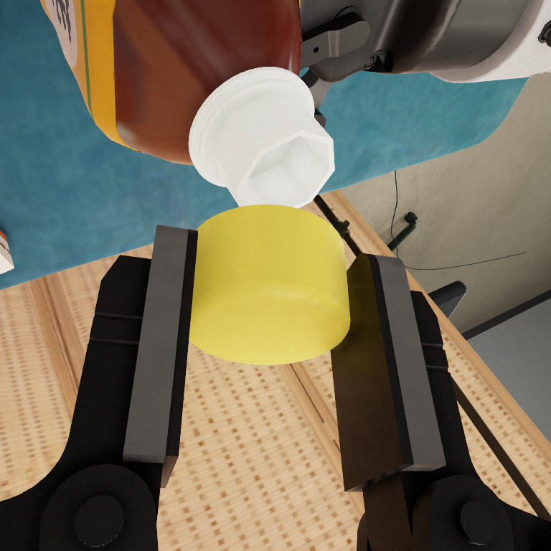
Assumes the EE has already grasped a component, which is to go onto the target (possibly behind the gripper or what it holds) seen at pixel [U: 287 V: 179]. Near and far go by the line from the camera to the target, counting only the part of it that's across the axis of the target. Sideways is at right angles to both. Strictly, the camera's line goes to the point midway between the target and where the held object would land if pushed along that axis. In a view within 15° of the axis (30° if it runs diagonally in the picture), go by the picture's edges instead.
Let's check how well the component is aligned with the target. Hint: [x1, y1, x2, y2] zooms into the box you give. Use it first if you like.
[30, 40, 360, 370]
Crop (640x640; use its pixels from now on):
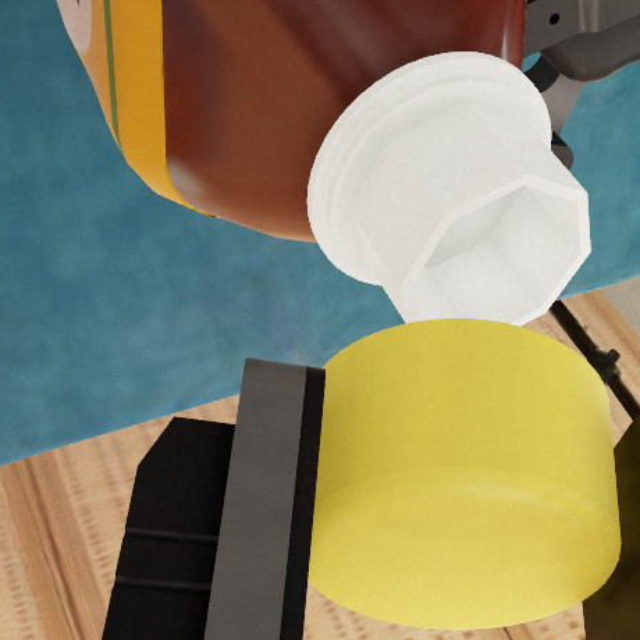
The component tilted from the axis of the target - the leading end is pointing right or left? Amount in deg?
right, 25°
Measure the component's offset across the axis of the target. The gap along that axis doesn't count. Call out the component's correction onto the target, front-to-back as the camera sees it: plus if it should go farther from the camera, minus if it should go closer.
+5.3 mm
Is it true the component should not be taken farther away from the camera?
No
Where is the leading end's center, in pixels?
[458, 417]
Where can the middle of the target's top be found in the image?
[499, 269]
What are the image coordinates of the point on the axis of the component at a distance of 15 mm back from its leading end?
[458, 546]
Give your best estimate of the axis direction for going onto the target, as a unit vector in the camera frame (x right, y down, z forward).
[-0.46, -0.74, 0.49]
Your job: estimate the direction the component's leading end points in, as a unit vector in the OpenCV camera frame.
[-0.01, -0.84, 0.55]
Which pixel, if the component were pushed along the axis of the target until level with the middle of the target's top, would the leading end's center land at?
[390, 310]
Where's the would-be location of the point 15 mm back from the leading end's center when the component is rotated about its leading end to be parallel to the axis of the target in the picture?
[529, 530]
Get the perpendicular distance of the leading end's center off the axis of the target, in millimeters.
13.9 mm
